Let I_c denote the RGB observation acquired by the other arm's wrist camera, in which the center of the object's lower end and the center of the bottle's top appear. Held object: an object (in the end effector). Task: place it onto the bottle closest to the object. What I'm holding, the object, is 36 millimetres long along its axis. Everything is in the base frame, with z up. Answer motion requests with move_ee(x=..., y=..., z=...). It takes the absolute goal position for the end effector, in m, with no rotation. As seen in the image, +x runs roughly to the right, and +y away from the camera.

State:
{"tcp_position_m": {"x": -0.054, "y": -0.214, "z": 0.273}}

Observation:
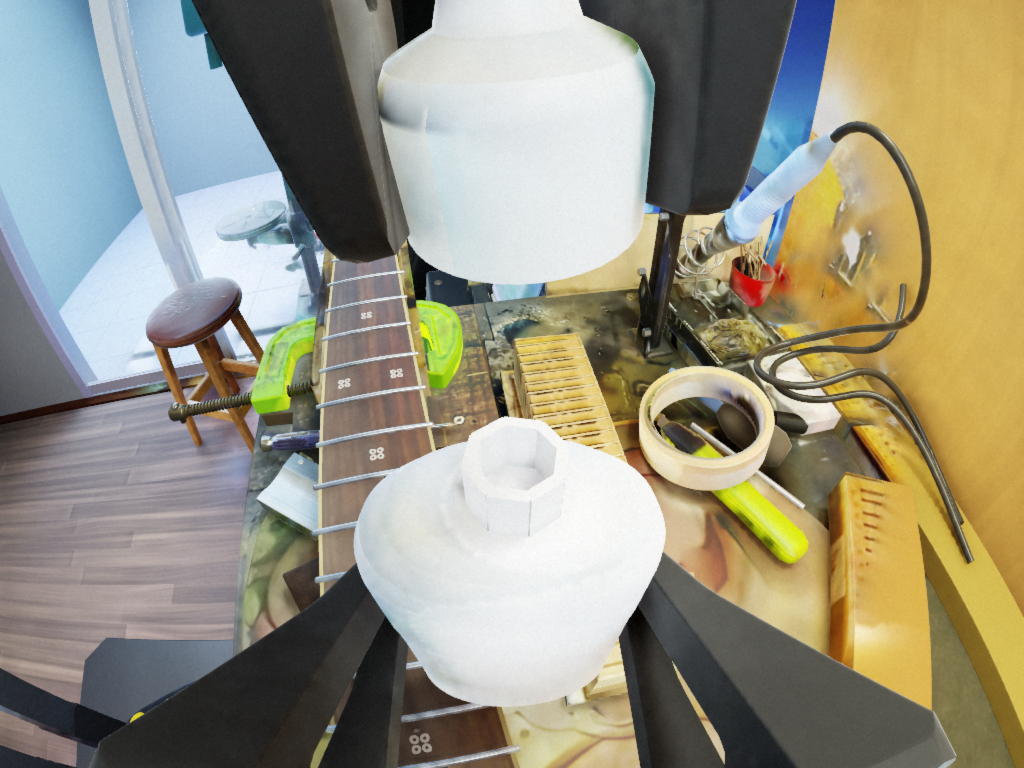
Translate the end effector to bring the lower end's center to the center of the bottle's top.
move_ee(x=-0.055, y=-0.212, z=0.243)

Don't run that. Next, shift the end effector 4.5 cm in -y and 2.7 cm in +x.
move_ee(x=-0.027, y=-0.259, z=0.273)
